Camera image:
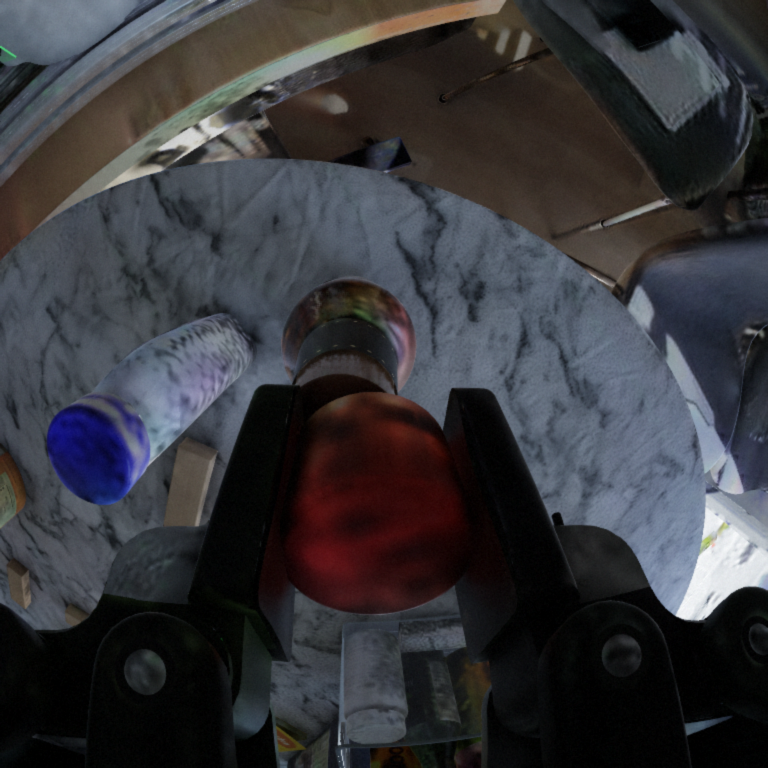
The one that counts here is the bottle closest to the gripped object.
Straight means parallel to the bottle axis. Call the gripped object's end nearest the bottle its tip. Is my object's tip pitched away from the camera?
No.
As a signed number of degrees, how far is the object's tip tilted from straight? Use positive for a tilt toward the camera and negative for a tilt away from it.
+6°
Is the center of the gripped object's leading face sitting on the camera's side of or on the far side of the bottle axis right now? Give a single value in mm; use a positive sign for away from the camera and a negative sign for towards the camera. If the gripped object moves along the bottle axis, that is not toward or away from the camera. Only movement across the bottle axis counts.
4
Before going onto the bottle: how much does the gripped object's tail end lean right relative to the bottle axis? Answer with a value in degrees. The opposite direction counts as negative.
1
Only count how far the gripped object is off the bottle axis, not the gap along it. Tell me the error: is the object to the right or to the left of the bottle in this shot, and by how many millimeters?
To the right, 5 millimeters
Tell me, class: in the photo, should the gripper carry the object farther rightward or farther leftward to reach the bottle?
It should carry it farther leftward.
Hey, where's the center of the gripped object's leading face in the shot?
[370, 463]
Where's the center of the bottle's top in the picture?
[340, 435]
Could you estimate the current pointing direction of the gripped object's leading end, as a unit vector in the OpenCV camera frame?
[-0.08, -0.38, 0.92]
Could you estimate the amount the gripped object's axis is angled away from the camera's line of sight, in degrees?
34
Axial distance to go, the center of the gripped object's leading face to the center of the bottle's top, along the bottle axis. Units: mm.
3 mm
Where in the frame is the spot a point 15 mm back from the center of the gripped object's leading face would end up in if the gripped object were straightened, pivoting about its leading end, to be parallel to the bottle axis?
[375, 517]
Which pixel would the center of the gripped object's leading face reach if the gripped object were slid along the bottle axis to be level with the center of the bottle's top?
[370, 455]
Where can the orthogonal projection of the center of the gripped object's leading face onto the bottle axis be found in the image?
[340, 443]
